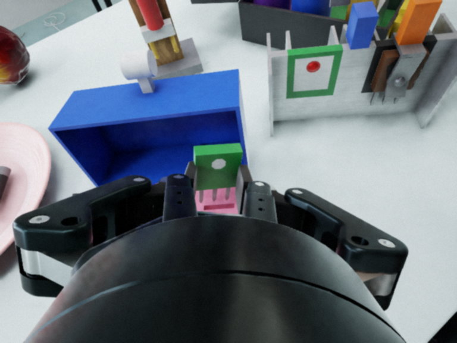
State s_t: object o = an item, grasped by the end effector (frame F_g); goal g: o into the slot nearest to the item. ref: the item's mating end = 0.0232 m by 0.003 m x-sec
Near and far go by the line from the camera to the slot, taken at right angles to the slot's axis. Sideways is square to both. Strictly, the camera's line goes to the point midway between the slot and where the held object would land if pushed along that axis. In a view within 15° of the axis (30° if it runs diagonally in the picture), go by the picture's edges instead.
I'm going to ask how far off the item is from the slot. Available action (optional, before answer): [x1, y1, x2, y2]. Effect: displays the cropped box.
[130, 120, 230, 220]
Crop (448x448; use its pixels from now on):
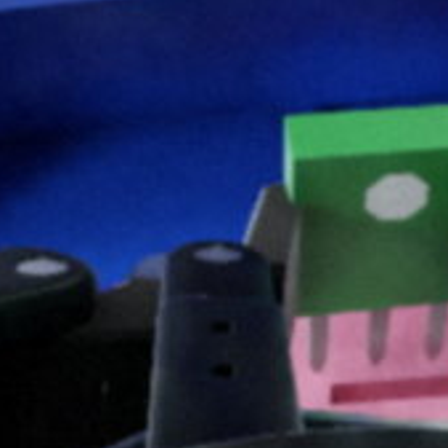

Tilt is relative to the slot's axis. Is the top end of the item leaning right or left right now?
Right

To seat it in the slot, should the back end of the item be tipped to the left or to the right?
left

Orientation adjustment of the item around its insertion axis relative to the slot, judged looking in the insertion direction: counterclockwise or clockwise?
clockwise

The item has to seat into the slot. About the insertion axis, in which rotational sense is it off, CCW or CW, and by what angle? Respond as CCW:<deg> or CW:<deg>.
CCW:11.4

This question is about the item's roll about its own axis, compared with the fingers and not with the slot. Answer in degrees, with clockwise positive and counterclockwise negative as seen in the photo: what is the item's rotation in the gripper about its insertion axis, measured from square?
-12.6°

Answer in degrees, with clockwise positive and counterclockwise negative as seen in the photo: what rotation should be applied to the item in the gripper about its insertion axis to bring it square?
+12.6°

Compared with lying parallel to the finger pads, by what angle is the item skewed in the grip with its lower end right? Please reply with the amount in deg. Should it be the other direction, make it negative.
1.1

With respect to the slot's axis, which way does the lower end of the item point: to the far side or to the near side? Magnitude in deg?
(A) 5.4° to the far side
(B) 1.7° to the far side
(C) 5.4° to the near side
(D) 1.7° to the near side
C

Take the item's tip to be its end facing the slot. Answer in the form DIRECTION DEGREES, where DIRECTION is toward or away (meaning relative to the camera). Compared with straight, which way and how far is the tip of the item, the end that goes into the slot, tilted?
toward 5.4

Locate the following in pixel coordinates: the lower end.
(374, 364)

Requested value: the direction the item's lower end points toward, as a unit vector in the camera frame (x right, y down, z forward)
[-0.09, 0.68, 0.72]

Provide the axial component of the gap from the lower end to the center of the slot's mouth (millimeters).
11.0 mm

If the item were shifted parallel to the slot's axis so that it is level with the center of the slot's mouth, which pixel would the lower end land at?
(386, 391)

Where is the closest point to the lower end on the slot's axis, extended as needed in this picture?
(386, 362)
